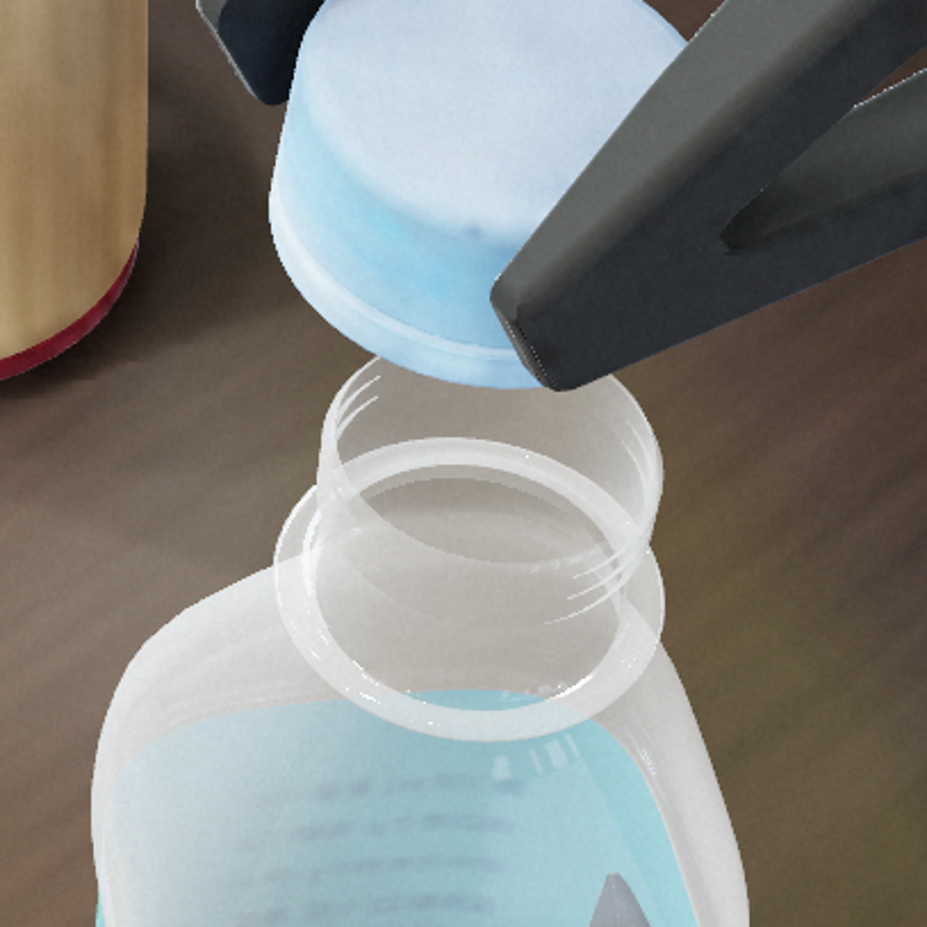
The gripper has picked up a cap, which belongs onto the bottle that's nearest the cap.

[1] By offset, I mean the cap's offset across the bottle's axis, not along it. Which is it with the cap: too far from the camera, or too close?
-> Too far from the camera, 0.8 mm.

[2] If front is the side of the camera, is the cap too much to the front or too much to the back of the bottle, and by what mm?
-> Too much to the back, 0.8 mm.

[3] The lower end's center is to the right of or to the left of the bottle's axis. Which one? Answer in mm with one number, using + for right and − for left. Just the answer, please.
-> -4.6

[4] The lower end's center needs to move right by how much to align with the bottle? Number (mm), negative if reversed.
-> 4.6

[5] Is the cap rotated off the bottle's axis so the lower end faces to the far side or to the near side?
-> far side

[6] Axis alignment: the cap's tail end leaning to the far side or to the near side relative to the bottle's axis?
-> near side

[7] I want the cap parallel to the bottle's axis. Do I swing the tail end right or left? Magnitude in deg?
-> 3 degrees left

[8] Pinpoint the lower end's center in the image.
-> (474, 237)

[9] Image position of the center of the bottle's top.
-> (496, 445)

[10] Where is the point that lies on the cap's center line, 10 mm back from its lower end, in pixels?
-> (500, 139)

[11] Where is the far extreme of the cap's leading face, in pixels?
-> (502, 100)

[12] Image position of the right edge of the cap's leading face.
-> (676, 285)

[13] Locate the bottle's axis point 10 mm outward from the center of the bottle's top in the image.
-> (514, 354)

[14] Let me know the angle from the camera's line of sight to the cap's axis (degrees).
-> 46

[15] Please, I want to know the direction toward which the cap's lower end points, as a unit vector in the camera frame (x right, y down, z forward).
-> [-0.20, 0.61, 0.77]

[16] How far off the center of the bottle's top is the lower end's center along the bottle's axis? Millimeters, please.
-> 20.2 mm

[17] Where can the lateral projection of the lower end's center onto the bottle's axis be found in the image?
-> (534, 256)

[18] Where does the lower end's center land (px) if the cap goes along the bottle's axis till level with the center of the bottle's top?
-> (440, 428)
